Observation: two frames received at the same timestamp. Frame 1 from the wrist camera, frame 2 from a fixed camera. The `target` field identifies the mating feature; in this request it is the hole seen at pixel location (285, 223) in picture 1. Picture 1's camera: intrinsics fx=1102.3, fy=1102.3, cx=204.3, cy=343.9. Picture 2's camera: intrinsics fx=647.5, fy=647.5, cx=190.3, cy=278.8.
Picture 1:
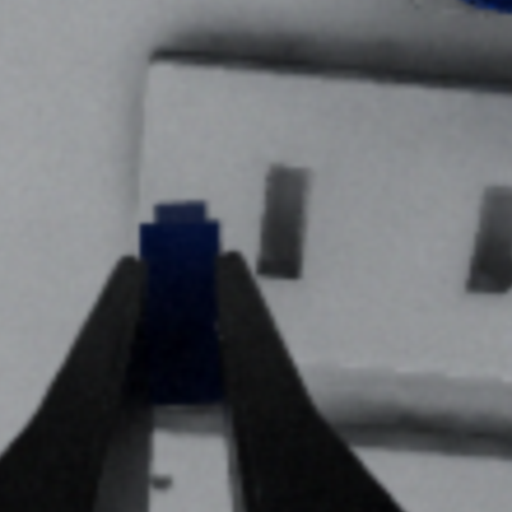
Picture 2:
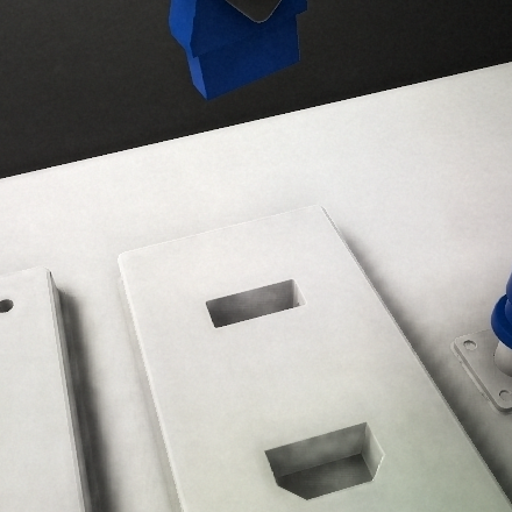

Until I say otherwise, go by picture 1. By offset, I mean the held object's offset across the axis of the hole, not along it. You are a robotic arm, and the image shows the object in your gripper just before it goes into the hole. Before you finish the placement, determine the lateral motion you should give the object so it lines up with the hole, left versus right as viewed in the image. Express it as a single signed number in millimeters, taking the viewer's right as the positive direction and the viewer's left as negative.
+15.7 mm
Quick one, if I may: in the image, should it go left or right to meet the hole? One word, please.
right
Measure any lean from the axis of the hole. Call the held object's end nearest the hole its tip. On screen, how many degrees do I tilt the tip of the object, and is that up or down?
7°, down
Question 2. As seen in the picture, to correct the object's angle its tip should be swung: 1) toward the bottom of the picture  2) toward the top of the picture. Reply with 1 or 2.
1
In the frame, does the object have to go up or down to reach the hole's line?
It has to go down in the frame.
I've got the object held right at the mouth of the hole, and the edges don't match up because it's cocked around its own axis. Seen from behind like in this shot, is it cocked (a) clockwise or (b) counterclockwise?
b
